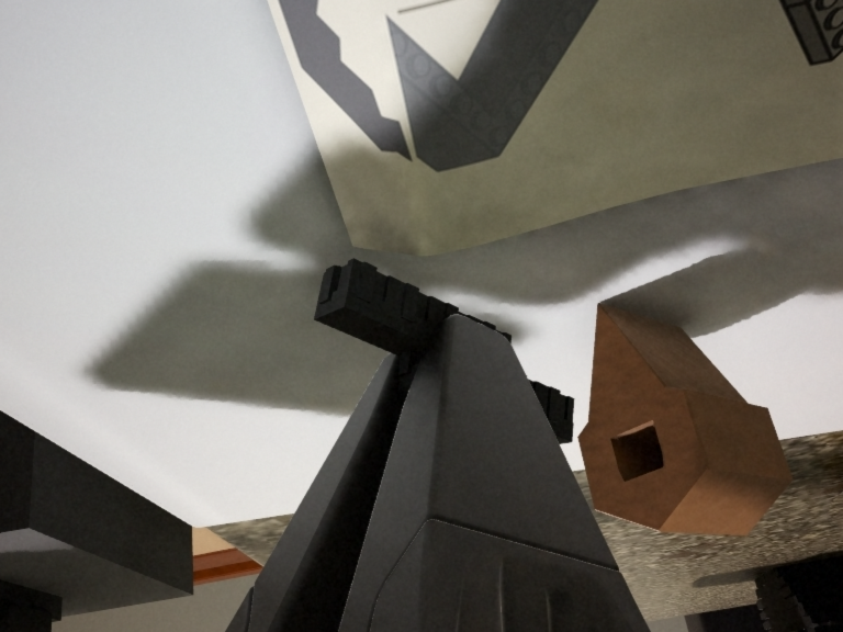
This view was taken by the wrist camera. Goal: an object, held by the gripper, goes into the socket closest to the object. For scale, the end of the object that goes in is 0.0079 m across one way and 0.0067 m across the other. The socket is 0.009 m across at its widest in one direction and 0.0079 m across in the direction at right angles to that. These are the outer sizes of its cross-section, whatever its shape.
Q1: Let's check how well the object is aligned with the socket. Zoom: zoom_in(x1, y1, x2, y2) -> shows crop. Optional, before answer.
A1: zoom_in(460, 280, 720, 540)
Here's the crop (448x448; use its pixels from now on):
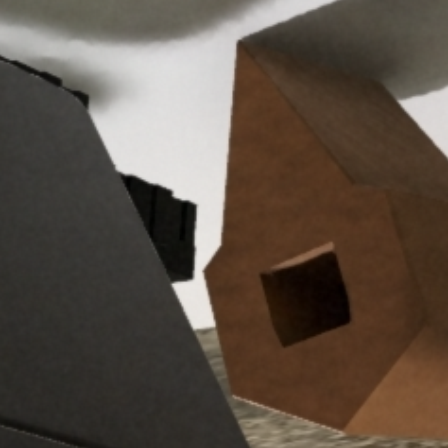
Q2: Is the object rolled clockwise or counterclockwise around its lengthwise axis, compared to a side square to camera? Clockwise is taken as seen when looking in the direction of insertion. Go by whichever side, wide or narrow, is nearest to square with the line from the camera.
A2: counterclockwise
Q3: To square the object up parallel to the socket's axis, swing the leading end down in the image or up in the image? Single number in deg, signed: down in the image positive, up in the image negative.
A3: -11
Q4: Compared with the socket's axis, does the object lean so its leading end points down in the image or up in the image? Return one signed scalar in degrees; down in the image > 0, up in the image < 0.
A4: +11
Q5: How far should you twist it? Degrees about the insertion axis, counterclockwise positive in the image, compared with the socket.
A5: +13
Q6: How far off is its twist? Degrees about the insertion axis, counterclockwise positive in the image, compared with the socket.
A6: -13
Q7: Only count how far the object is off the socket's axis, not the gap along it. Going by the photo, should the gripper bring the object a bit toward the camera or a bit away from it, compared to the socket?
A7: A bit away from the camera, 0.6 mm.
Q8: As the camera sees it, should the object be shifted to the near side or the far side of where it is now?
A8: the far side
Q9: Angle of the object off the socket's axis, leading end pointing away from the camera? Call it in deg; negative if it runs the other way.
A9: -4
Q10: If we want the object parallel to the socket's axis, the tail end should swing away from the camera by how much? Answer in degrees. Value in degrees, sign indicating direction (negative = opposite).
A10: -4
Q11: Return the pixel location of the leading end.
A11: [168, 248]
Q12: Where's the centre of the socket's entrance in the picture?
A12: [305, 296]
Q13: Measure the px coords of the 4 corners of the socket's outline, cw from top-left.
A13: [259, 272], [332, 241], [354, 321], [278, 349]
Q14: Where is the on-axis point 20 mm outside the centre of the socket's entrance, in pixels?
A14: [166, 277]
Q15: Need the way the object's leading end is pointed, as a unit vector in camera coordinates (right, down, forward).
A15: [0.77, 0.36, 0.53]
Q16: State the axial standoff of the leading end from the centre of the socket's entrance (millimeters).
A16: 20.9 mm
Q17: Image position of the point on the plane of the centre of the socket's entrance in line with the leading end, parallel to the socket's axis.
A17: [313, 271]
